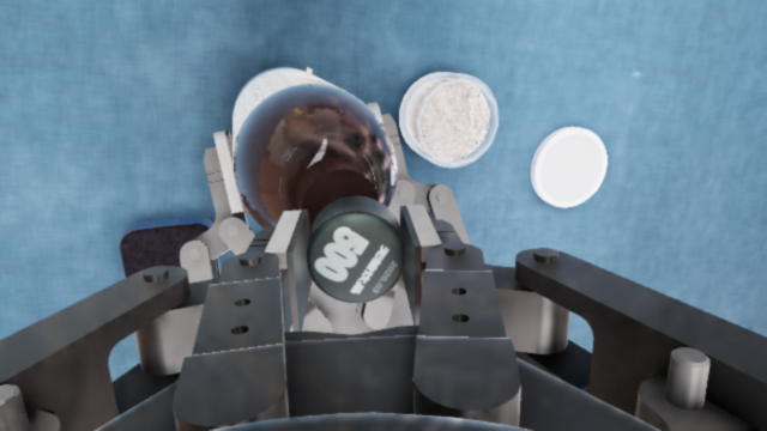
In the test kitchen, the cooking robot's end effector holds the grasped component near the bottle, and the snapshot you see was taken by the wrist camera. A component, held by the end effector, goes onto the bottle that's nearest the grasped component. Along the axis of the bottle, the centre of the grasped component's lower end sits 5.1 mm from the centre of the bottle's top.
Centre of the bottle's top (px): (341, 207)
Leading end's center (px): (356, 239)
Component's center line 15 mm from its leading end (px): (356, 259)
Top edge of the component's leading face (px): (355, 195)
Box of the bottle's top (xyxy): [301, 169, 379, 244]
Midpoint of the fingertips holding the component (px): (355, 247)
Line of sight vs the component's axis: 22°
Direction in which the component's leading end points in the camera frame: [-0.05, -0.32, 0.94]
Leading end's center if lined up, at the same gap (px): (344, 212)
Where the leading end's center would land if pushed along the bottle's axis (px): (352, 234)
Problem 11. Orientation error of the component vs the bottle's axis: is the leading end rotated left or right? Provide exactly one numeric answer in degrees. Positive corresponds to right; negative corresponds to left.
12
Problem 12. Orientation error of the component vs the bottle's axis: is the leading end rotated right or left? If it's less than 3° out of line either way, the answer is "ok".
Right
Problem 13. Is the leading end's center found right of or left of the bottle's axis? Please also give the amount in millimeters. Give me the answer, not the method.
Right, 3.4 mm
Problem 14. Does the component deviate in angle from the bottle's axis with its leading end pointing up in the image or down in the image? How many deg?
Up, 1°
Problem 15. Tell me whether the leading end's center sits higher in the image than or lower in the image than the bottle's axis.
Lower
